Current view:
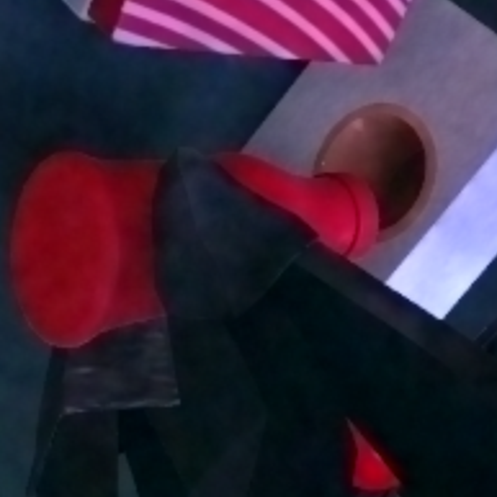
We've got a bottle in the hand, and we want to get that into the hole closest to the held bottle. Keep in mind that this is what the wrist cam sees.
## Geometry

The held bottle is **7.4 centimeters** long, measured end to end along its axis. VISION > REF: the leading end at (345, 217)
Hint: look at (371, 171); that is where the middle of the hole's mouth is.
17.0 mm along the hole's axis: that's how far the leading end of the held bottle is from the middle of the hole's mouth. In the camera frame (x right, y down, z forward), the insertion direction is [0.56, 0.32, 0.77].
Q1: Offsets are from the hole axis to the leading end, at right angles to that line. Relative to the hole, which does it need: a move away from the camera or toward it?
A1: away

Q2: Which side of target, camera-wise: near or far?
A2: Near.

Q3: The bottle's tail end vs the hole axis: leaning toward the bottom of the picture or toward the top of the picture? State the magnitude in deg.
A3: down, 15°

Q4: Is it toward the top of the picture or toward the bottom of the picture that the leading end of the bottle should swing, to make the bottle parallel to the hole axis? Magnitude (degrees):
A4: down, 15°

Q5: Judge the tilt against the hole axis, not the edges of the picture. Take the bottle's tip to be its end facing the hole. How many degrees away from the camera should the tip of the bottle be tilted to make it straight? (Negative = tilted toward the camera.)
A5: 5°

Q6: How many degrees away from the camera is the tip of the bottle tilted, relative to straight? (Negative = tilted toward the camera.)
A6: -5°

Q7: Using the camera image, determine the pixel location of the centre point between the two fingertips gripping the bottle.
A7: (138, 209)

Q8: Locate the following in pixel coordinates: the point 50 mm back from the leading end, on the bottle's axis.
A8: (169, 235)

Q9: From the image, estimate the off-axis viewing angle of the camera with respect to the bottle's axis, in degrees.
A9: 40°

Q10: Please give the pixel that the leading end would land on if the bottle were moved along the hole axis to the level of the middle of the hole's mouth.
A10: (381, 228)

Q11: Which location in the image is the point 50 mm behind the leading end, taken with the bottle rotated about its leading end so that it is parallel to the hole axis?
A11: (204, 170)
